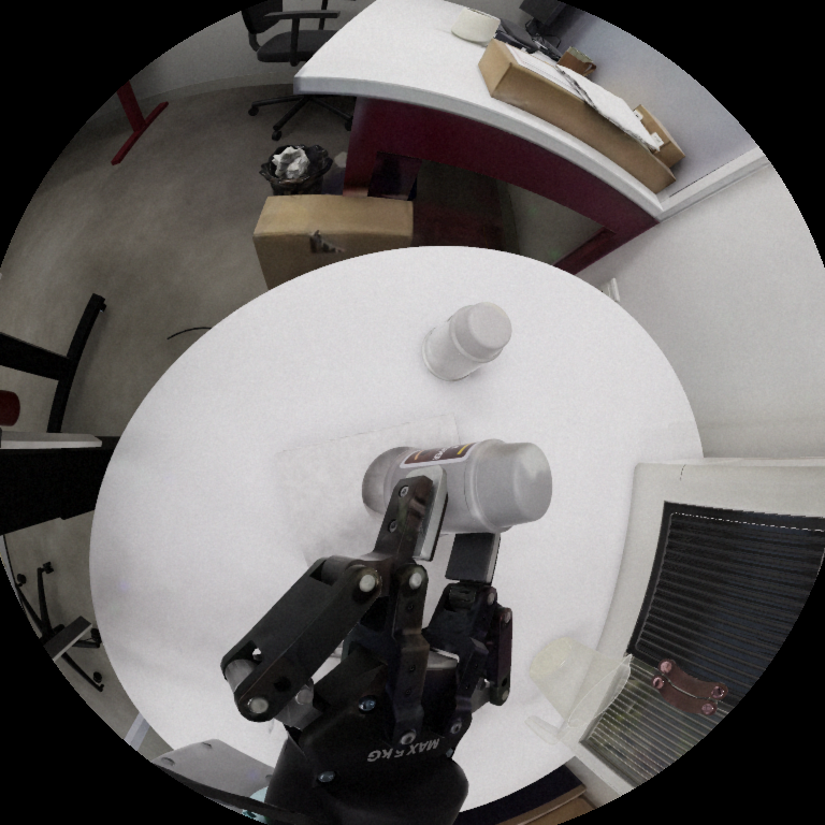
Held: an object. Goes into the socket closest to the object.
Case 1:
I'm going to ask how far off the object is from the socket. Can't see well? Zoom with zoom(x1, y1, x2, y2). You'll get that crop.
zoom(300, 360, 580, 640)
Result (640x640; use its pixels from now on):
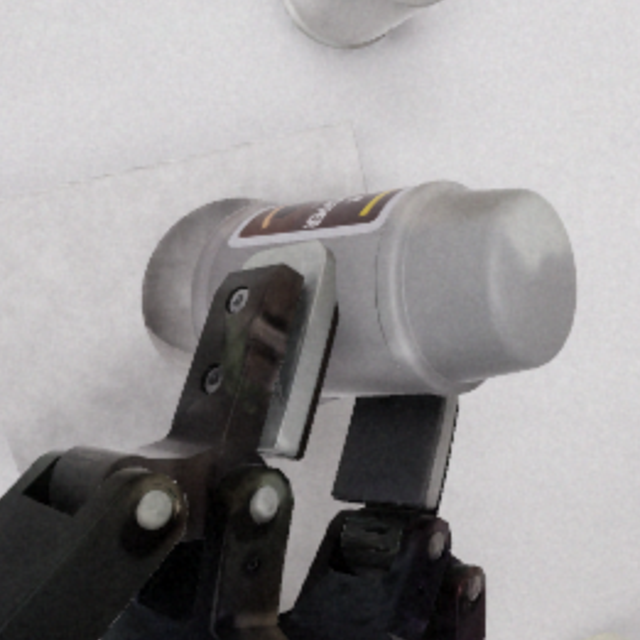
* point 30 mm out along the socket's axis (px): [275, 321]
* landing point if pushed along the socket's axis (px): [251, 289]
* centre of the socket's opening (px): [241, 297]

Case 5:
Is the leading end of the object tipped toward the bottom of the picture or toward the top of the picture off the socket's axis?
down

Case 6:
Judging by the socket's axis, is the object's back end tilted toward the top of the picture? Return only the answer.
yes
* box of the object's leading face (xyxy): [187, 204, 339, 399]
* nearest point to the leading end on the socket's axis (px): [259, 310]

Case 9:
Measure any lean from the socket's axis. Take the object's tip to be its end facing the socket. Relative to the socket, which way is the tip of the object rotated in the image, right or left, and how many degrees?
Left, 24 degrees

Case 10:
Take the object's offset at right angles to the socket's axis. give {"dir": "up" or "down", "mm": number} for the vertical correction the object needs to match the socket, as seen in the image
{"dir": "down", "mm": 1.8}

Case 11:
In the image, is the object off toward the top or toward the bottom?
Top
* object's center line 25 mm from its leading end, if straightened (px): [306, 325]
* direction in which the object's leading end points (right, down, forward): [-0.63, 0.22, 0.74]
